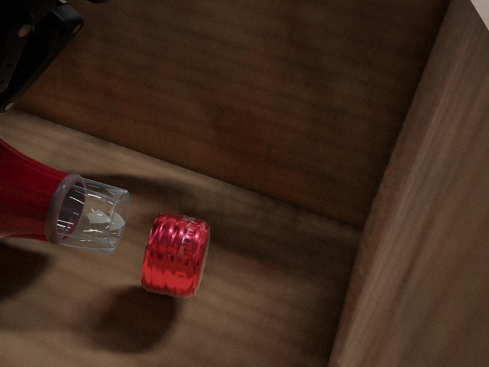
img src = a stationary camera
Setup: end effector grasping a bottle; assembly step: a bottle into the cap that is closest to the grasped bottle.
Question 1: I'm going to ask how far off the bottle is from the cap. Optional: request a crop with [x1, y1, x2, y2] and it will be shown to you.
[0, 50, 260, 310]
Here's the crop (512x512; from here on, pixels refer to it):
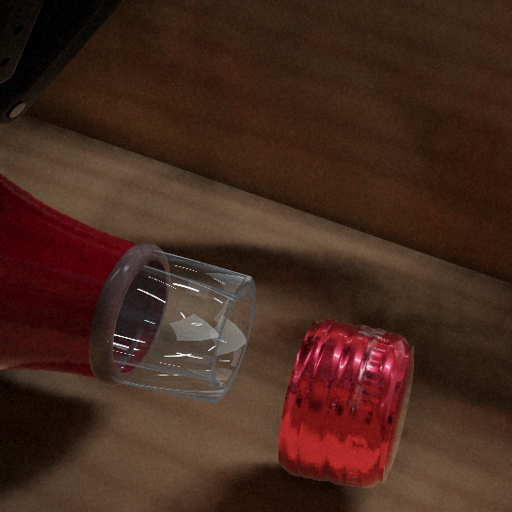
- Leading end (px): (233, 339)
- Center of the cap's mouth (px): (301, 393)
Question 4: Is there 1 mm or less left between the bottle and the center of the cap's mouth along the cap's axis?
No
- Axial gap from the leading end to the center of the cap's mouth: 1.60 cm
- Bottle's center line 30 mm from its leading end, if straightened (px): (77, 306)
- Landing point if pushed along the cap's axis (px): (316, 356)
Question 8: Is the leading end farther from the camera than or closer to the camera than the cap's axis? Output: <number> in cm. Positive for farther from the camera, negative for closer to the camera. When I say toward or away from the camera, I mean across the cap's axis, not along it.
0.58
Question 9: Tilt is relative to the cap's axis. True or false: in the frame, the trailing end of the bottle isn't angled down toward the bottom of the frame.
True
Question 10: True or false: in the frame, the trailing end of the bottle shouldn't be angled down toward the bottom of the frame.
False
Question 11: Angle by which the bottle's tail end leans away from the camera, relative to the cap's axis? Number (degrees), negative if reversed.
-1
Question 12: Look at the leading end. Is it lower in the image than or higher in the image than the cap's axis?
Higher
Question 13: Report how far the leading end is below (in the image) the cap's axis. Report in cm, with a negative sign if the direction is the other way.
-0.71
